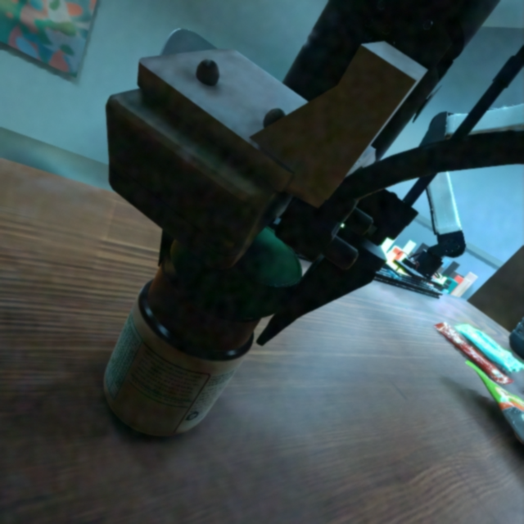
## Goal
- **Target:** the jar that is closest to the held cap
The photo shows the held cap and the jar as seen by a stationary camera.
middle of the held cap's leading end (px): [230, 270]
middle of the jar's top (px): [216, 282]
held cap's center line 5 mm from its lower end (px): [234, 263]
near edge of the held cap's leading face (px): [211, 305]
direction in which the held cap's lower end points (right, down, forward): [-0.49, 0.74, 0.46]
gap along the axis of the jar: 6 mm
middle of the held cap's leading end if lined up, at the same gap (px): [221, 274]
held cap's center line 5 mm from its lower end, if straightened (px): [234, 262]
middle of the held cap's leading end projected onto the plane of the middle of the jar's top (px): [226, 278]
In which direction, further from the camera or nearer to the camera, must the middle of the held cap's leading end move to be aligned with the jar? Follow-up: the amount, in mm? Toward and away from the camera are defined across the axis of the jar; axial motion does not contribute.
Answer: nearer, 10 mm
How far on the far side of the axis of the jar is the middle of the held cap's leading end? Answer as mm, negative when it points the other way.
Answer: +10
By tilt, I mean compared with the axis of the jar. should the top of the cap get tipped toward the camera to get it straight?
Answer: no
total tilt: 8 degrees
